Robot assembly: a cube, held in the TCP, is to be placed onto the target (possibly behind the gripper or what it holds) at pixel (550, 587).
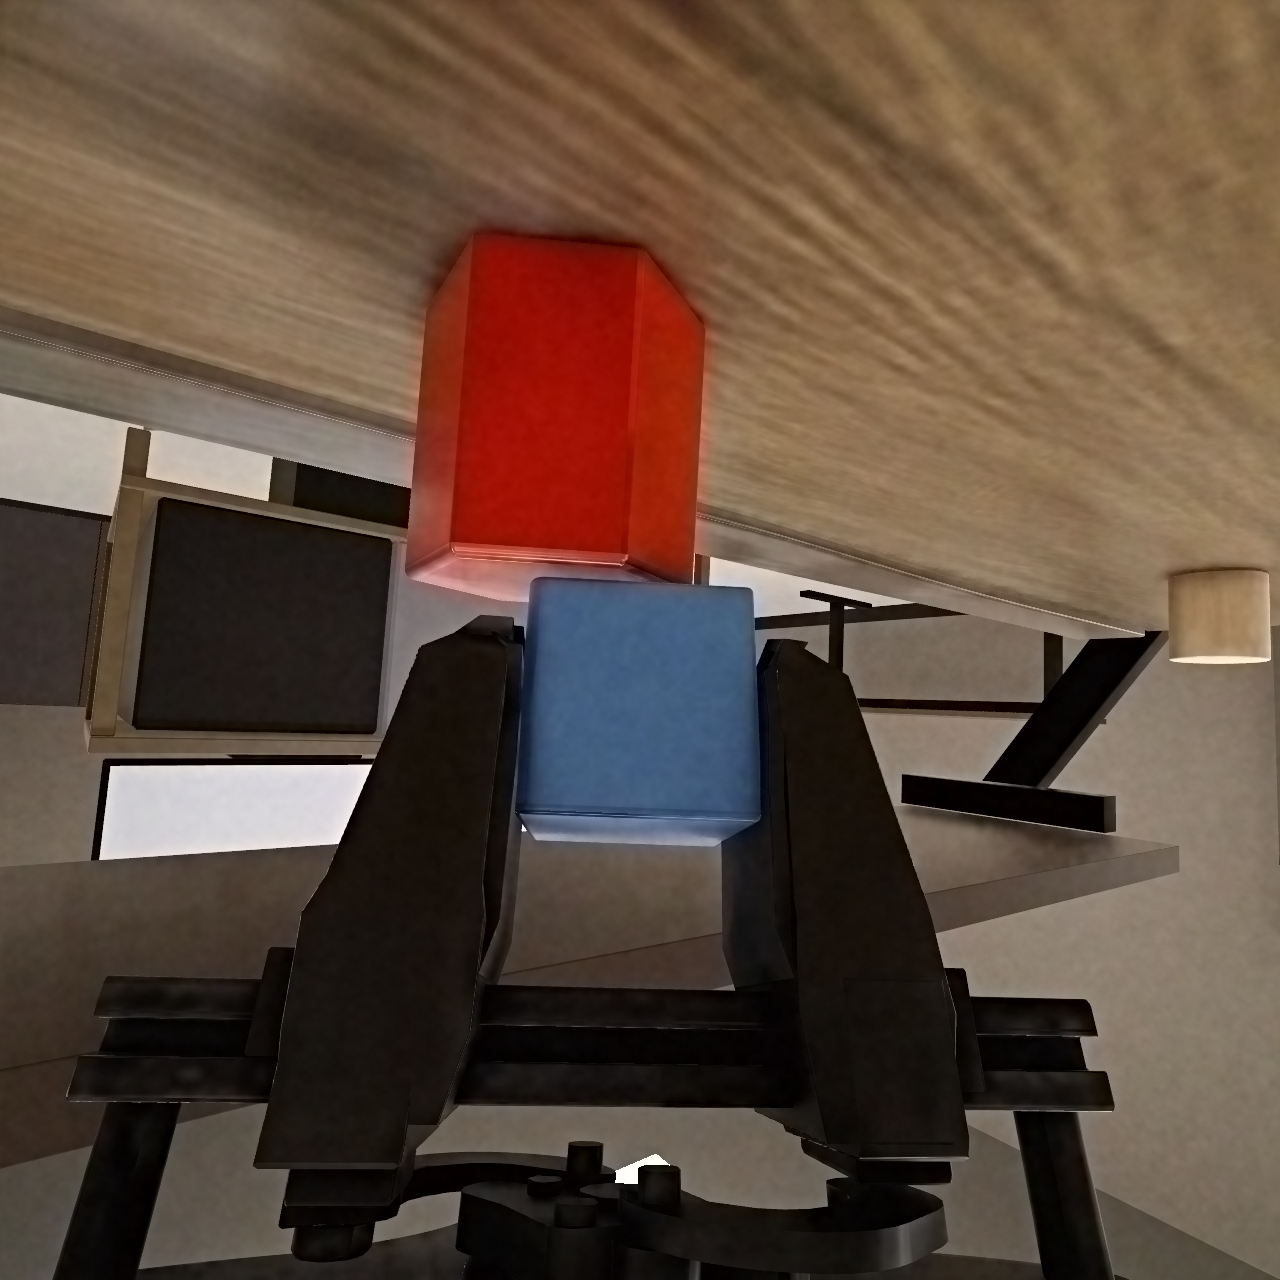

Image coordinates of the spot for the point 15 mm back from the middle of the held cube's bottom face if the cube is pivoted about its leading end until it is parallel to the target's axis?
[630, 730]

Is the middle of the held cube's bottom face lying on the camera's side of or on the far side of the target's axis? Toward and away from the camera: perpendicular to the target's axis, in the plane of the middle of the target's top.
Camera's side

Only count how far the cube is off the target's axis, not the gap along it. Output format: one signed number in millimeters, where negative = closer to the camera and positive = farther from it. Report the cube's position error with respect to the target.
-3.0

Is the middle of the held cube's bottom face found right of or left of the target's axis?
Right

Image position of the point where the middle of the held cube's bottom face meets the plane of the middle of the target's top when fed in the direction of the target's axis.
[637, 589]

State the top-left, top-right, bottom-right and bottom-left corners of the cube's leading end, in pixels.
[529, 573], [754, 585], [716, 664], [543, 656]

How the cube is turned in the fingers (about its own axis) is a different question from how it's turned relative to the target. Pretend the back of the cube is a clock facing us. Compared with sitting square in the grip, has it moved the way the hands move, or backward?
It has moved backward, 3°.

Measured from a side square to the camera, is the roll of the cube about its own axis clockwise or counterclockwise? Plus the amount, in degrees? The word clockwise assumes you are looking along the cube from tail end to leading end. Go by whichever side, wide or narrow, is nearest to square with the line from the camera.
3° clockwise

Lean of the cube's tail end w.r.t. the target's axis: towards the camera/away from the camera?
Towards

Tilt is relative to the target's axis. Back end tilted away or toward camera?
toward

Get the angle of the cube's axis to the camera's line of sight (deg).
68

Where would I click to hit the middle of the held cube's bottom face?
[635, 625]

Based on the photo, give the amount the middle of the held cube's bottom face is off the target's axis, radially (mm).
13.0
